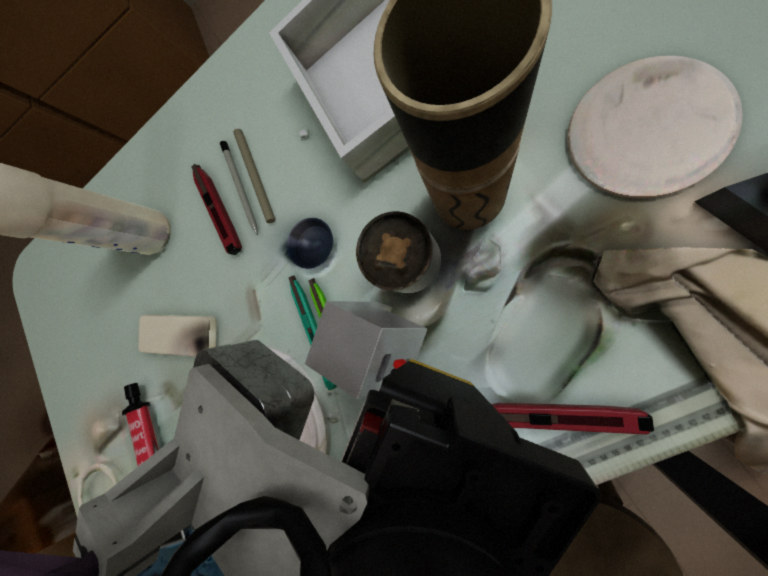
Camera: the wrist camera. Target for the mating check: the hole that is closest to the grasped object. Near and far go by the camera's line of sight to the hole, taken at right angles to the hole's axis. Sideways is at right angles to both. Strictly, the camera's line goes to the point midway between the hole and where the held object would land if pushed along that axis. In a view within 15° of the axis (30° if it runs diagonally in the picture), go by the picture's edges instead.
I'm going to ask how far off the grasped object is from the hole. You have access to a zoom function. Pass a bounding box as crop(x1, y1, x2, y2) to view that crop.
crop(350, 330, 450, 430)
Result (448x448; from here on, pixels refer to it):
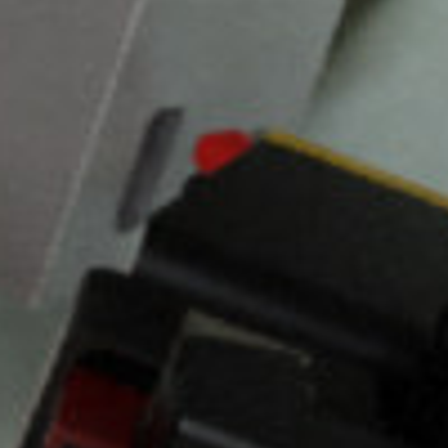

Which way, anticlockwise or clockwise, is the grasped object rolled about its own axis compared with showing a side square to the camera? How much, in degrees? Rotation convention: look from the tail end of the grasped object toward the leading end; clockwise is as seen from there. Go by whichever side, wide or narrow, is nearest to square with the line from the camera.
32 degrees anticlockwise

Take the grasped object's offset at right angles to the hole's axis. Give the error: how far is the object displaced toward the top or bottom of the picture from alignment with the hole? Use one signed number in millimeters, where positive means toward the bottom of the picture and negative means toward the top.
-2.3 mm

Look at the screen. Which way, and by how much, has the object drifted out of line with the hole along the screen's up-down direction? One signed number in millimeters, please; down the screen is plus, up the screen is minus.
-2.3 mm

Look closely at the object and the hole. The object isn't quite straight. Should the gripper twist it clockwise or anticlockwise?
clockwise

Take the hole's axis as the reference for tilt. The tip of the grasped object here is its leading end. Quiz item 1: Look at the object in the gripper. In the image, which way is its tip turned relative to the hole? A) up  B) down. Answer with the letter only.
A

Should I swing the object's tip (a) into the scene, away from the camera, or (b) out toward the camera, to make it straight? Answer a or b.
b

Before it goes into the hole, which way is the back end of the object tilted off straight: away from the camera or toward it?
The back end is tilted 10° toward the camera.
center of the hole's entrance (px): [148, 171]
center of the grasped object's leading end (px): [195, 179]
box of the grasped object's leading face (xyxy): [160, 124, 235, 232]
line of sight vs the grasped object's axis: 58 degrees
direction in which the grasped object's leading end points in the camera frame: [-0.62, -0.40, 0.67]
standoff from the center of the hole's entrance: 6.7 mm
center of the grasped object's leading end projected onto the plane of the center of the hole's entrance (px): [160, 159]
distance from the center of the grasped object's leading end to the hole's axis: 3.0 mm
